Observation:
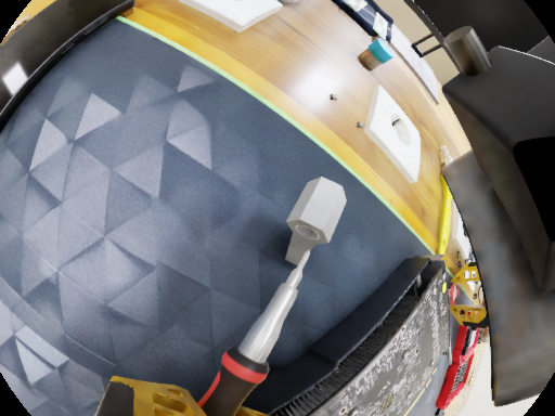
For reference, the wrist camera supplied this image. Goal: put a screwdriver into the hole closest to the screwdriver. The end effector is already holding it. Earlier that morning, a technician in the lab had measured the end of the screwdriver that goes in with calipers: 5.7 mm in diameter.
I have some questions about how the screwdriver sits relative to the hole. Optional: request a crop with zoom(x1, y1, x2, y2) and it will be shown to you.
zoom(220, 170, 360, 310)
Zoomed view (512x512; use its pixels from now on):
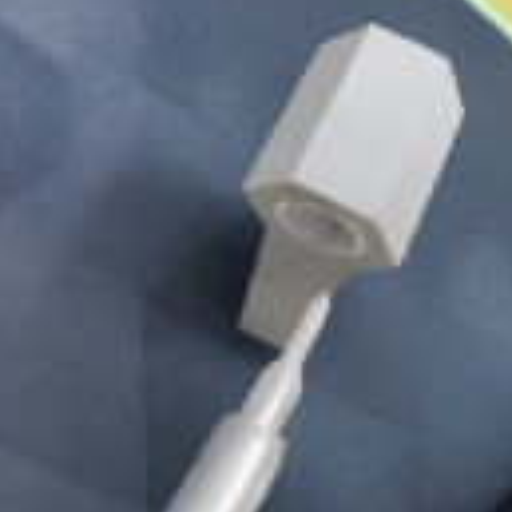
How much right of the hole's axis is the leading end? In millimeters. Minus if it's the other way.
3.3
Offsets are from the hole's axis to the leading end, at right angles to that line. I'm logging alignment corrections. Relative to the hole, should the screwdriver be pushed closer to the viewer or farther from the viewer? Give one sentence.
It should be pushed closer to the viewer.
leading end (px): [327, 290]
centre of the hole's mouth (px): [319, 229]
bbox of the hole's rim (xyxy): [280, 204, 359, 252]
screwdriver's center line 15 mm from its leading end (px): [257, 426]
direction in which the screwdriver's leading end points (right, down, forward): [0.47, -0.78, 0.41]
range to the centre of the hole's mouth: 7.7 cm
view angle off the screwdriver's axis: 71 deg
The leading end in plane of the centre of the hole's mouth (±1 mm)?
no
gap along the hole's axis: 3.5 mm
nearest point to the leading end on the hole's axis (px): [303, 260]
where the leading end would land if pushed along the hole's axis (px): [342, 259]
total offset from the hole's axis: 5.6 mm
